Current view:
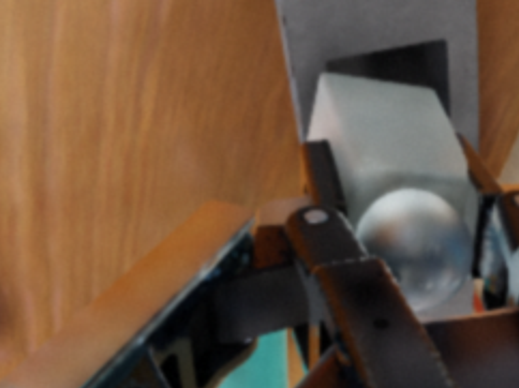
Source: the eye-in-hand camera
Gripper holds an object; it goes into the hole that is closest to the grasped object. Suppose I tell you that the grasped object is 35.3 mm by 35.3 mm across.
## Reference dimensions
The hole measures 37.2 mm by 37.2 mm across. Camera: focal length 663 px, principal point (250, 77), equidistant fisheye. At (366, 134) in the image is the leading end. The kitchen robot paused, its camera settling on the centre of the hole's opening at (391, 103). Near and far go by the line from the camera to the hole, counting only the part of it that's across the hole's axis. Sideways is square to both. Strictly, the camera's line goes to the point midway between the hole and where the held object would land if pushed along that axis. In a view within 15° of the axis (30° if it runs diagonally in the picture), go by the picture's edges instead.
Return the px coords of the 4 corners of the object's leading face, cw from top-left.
(320, 70), (435, 87), (408, 192), (298, 179)
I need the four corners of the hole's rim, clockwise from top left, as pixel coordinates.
(324, 61), (446, 38), (450, 142), (338, 165)
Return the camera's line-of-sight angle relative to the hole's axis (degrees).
33 degrees
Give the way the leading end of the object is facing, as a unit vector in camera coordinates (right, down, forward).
[0.01, -0.29, 0.96]
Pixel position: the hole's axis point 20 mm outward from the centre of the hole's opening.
(408, 138)
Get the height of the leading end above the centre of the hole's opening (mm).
5 mm
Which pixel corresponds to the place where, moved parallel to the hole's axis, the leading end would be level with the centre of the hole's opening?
(363, 126)
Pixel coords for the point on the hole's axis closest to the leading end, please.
(395, 111)
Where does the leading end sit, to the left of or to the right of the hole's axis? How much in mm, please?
left, 11 mm
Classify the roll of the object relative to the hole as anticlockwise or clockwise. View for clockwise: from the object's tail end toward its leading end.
clockwise
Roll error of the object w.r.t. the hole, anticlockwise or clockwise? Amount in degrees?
clockwise, 19 degrees
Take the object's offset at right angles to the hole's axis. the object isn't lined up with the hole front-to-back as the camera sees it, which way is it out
back, away from the camera
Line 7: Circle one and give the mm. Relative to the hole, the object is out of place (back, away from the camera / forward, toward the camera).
Back, away from the camera, 3 mm
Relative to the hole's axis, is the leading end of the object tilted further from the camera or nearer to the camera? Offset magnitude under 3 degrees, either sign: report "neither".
further
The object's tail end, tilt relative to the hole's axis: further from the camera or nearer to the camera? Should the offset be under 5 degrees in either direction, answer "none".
nearer
